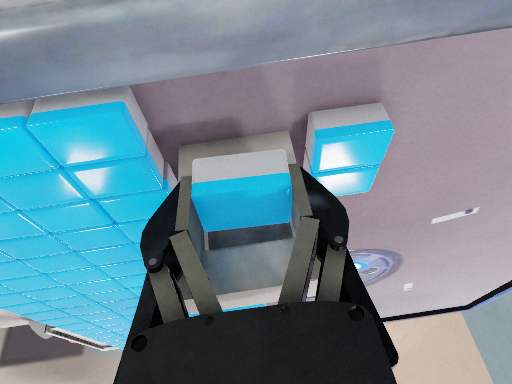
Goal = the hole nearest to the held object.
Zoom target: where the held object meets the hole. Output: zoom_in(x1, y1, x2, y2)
zoom_in(170, 150, 360, 340)
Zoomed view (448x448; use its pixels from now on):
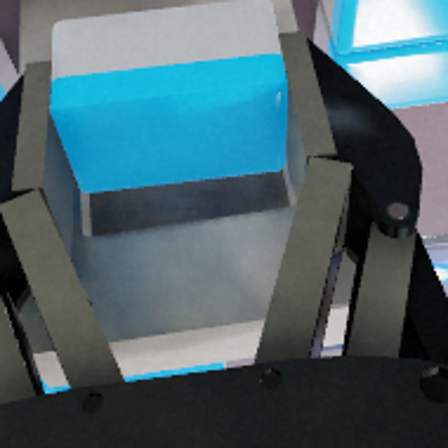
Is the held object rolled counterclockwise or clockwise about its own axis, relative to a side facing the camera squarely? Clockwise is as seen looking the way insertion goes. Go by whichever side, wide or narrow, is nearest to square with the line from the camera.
Clockwise
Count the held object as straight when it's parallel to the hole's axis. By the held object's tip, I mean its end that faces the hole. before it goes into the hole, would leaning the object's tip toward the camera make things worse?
yes
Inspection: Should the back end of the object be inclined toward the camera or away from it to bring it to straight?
The back end should be inclined 3° toward the camera.
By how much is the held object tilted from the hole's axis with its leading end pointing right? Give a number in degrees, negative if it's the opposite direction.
-1
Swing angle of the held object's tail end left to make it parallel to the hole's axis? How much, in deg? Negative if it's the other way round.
1
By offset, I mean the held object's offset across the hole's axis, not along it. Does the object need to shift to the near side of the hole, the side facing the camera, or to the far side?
near
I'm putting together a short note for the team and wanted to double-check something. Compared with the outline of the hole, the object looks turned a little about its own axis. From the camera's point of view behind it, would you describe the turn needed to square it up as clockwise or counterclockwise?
Counterclockwise
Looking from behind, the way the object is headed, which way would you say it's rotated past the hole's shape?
Clockwise.
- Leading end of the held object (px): [179, 140]
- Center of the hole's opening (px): [183, 171]
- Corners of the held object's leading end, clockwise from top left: [82, 109], [269, 88], [285, 172], [82, 195]
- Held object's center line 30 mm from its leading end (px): [167, 67]
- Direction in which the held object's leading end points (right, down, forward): [0.07, 0.60, 0.80]
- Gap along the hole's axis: 2.3 mm
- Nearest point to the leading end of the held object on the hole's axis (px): [182, 167]
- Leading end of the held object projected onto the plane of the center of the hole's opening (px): [180, 144]
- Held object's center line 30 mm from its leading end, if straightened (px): [166, 73]
